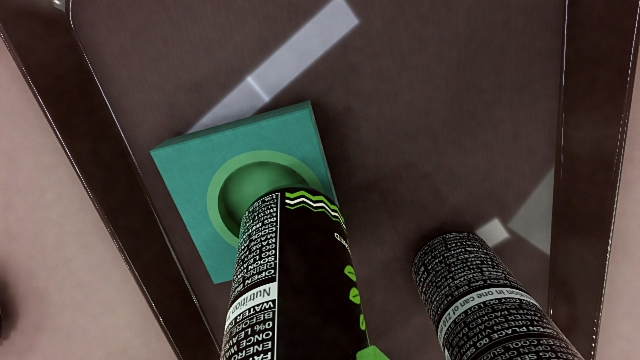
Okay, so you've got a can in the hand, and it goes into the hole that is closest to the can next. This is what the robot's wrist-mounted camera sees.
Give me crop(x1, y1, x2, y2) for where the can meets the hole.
crop(120, 20, 460, 360)
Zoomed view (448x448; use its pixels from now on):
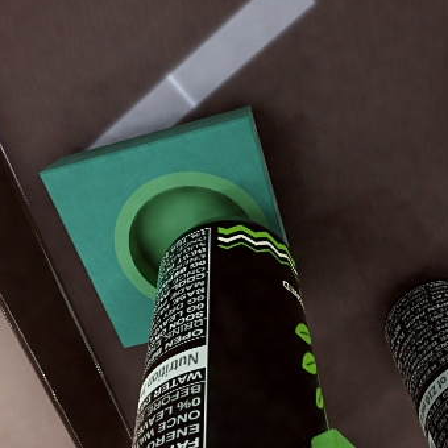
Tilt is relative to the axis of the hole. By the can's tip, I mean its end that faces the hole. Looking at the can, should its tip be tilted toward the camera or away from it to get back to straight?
away
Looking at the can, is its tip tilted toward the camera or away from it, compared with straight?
toward
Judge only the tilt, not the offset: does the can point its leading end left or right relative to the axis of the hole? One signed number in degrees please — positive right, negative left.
-7
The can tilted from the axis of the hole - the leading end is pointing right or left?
Left
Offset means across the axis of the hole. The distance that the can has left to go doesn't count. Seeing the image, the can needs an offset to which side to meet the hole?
The left
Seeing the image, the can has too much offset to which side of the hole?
The right
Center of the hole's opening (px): (193, 246)
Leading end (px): (227, 257)
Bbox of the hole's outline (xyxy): [128, 186, 257, 300]
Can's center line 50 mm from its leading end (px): (230, 362)
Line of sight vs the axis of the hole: 29°
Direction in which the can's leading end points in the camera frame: [-0.08, -0.59, 0.81]
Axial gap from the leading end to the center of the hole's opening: 8.2 mm
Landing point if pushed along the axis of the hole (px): (229, 247)
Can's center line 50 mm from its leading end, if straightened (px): (218, 336)
